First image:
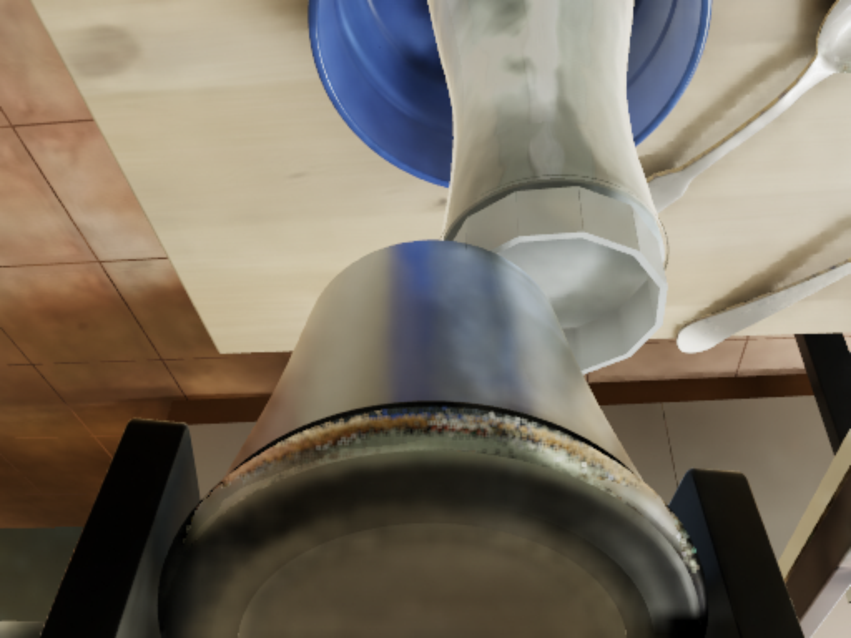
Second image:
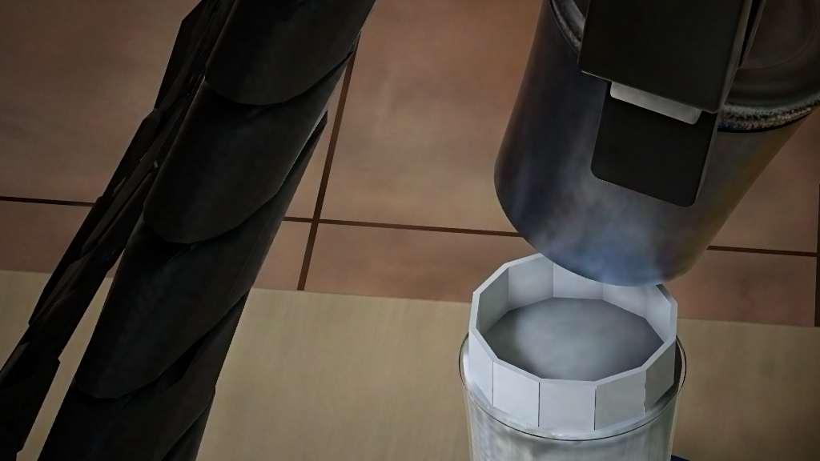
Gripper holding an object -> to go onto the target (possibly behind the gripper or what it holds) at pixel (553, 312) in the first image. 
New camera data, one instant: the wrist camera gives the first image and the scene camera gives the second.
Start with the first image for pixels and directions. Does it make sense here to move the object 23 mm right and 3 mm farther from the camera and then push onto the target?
No. Tilt the object's tail end 4° left and 19° farther from the camera, pivoting on its leading end. Then make that move, and push it straight on.
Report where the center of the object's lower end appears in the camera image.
(432, 355)
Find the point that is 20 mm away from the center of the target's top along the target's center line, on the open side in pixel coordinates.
(559, 396)
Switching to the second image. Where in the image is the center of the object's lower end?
(601, 200)
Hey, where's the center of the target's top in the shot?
(573, 315)
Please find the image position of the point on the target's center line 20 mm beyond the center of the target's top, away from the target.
(575, 241)
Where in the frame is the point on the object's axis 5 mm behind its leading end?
(609, 184)
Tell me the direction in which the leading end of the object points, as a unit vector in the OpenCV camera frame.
[-0.29, 0.66, 0.69]
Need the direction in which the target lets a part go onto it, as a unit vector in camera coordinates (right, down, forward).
[0.01, 0.77, 0.63]
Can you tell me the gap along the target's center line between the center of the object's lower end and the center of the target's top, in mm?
13
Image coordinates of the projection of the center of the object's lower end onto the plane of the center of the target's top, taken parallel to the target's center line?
(600, 246)
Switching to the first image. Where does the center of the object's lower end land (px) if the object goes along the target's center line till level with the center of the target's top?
(435, 305)
